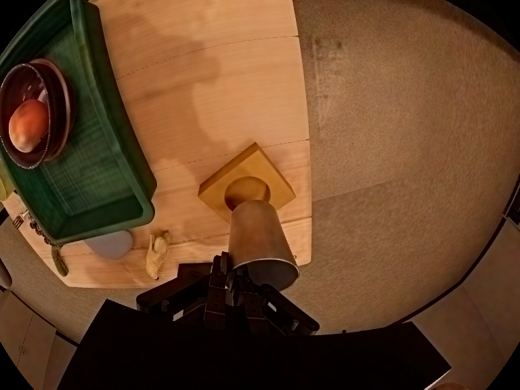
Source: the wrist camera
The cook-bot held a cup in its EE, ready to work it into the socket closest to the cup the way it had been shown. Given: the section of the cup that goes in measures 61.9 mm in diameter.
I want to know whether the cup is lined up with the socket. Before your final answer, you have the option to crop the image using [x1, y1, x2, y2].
[160, 140, 320, 300]
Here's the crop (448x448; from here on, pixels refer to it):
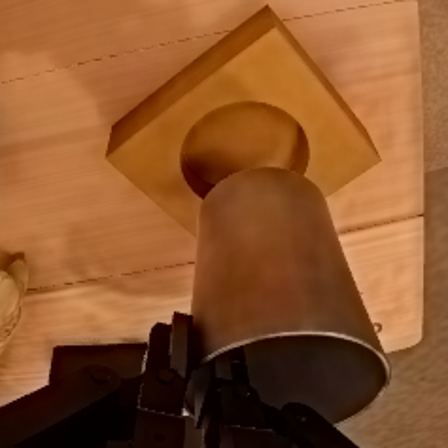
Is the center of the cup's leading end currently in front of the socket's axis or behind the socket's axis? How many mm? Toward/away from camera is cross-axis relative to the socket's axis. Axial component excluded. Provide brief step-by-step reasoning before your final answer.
Leading end at (262, 216), socket at (245, 159)
Gap along the axis ≈ 36.9 mm
Pushed straight in, it lands at (255, 171)
Its miss has a component of 13.3 px away from the viewer
Scale that way ≈ 1.61 px/mm
Offset = 13.3 / 1.61 = 8.3 mm
=> behind, 8.3 mm
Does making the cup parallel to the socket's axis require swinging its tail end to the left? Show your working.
Leading end at (262, 216)
50 mm back along its center line: (273, 299)
If it were straight, that would be at (276, 295)
The difference has a component of 3.5 px to the left
At about 2.5 px/mm, that's 3.5 / 2.5 = 1.4 mm
Its tail end leans asin(1.4 / 50) = 2° that way, so its leading end points to the right
=> no
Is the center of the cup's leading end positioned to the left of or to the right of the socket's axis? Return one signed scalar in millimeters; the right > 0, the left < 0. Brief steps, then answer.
Leading end at (262, 216), socket at (245, 159)
Gap along the axis ≈ 36.9 mm
Pushed straight in, it lands at (255, 171)
Its miss has a component of 8.0 px to the right
Scale that way ≈ 1.95 px/mm
Offset = 8.0 / 1.95 = 4.1 mm
=> 4.1
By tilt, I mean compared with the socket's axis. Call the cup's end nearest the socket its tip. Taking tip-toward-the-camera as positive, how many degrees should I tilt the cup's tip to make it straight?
-2 degrees
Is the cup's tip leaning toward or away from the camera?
It's leaning toward the camera.
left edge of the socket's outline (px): (180, 169)
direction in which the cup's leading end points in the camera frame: [-0.11, -0.58, 0.81]
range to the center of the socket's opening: 29.2 cm
